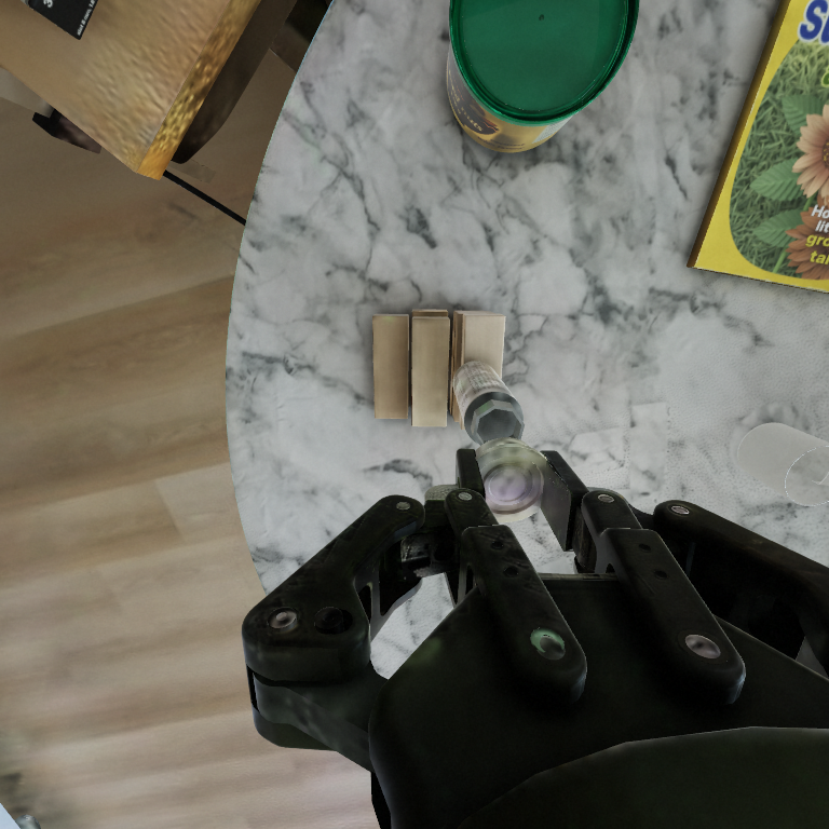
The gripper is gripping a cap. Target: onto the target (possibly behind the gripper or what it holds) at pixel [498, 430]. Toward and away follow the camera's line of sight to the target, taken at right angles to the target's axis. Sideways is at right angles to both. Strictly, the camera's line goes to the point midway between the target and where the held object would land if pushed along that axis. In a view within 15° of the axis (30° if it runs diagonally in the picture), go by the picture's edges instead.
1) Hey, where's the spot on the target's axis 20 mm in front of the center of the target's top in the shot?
(507, 447)

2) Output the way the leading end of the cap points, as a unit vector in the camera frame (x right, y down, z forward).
[0.01, -0.45, 0.89]

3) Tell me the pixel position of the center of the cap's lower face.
(502, 467)

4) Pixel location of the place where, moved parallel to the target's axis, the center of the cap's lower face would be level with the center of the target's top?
(492, 445)

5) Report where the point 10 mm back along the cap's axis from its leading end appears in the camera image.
(506, 482)

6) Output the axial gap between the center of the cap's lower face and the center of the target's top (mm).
24

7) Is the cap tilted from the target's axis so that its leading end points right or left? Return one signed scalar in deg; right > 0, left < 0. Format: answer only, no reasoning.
4

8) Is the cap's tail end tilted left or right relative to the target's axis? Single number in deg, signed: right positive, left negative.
-4

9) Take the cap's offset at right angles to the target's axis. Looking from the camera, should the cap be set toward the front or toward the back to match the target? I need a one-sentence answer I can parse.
It should be set toward the front.

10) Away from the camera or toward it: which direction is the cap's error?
Away from the camera.
